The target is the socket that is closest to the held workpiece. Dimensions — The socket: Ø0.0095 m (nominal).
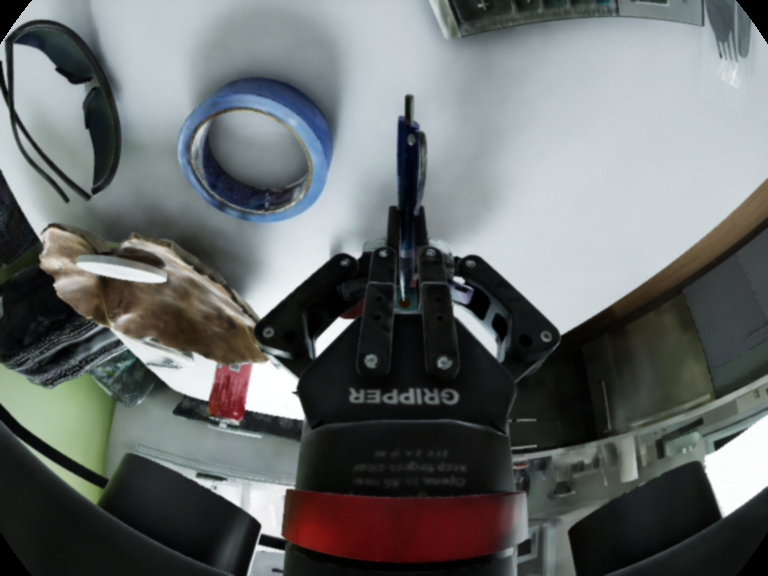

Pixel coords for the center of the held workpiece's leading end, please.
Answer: (404, 299)
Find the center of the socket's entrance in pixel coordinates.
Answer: (404, 302)
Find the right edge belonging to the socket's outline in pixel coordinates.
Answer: (411, 302)
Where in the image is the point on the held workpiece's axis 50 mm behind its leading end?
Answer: (406, 246)
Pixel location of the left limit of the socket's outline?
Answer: (398, 302)
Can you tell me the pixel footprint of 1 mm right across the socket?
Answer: 1.4
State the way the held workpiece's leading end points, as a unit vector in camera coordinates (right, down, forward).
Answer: [0.02, 0.67, 0.74]
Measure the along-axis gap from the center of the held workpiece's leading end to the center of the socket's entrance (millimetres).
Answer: 4.7 mm
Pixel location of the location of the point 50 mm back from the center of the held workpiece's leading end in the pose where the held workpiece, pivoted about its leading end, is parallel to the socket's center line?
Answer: (406, 255)
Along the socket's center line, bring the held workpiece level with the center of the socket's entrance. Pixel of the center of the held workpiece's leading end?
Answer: (404, 302)
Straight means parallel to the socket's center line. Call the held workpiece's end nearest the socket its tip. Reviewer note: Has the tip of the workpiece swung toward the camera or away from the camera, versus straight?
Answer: The tip has swung 9° toward the camera.
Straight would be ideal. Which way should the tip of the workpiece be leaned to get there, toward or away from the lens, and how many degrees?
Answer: Away from the lens, 9°
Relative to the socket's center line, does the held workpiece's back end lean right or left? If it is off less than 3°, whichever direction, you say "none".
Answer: none
